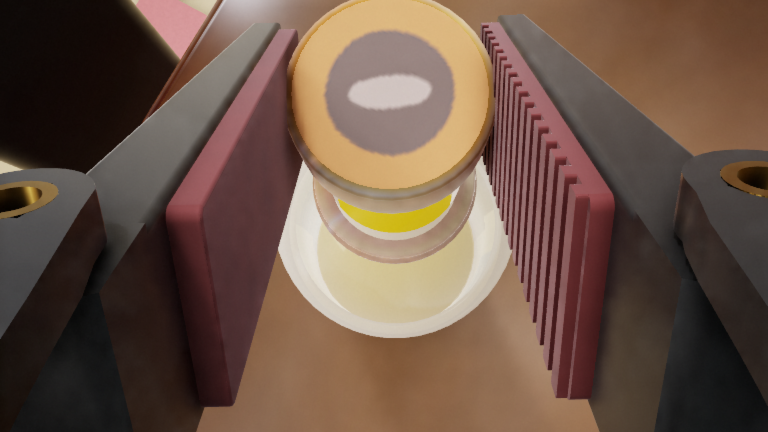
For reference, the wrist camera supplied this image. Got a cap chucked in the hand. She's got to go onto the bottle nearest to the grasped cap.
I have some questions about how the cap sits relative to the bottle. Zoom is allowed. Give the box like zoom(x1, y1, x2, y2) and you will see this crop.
zoom(210, 0, 540, 330)
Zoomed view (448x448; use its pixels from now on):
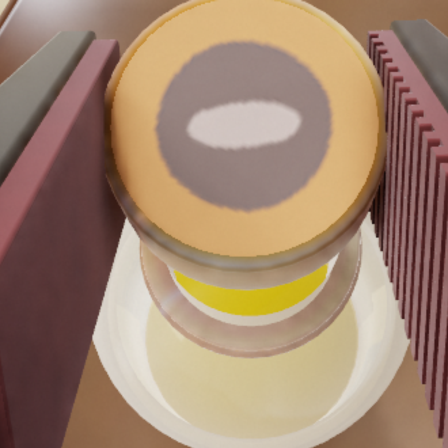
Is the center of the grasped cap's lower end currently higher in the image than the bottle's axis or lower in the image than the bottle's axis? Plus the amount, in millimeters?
4 mm higher
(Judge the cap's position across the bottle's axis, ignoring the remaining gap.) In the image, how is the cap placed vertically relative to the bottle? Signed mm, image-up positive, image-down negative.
+4 mm
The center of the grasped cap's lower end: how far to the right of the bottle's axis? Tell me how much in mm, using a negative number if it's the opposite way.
-1
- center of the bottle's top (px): (250, 240)
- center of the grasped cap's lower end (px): (246, 158)
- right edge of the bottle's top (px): (361, 239)
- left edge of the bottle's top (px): (140, 240)
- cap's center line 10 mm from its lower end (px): (244, 134)
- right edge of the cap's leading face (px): (379, 157)
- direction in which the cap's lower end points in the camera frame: [0.03, 0.13, 0.99]
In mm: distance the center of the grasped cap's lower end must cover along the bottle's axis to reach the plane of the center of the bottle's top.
Hard to tell from nearly end-on: probably 25 to 41 mm. A look from the side would settle it.
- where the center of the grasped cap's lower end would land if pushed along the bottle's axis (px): (247, 212)
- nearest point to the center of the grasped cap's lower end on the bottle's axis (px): (250, 192)
